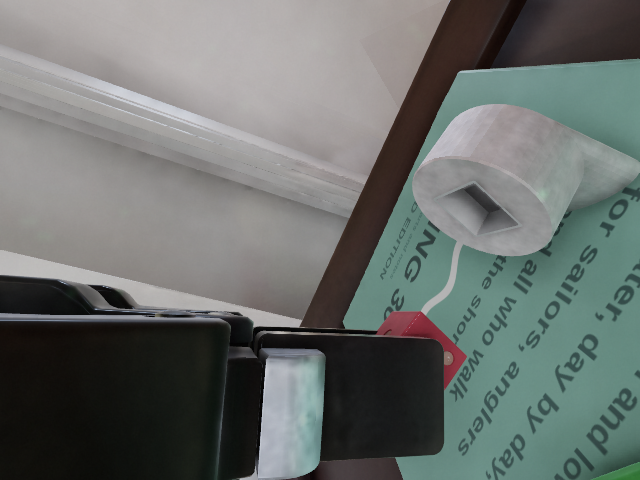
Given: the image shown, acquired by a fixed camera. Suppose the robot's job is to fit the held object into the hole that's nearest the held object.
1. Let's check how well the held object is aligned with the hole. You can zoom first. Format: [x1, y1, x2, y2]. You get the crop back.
[320, 160, 640, 480]
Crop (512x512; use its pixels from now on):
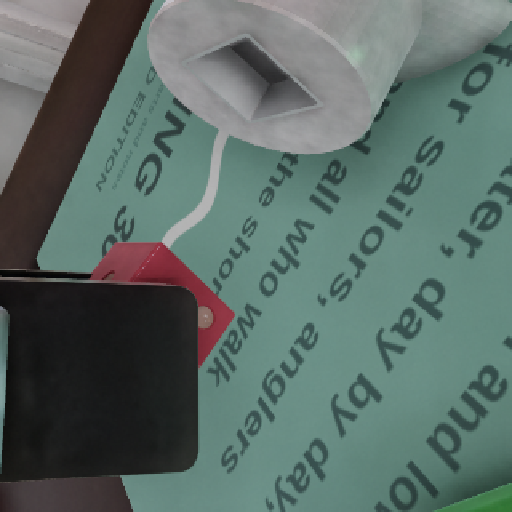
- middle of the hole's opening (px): (247,82)
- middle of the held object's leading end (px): (172,274)
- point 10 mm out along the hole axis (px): (219,128)
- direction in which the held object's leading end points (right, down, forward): [0.65, -0.70, 0.30]
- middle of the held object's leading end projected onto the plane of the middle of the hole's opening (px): (273,102)
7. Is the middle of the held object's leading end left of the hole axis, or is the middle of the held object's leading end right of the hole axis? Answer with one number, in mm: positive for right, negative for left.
5
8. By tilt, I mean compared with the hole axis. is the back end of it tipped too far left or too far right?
left
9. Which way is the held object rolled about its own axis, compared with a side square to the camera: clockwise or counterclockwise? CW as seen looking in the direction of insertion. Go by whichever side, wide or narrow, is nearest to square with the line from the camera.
clockwise
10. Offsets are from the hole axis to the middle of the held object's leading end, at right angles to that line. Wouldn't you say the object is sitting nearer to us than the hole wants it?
No
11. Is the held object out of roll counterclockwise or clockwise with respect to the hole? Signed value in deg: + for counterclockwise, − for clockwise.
3
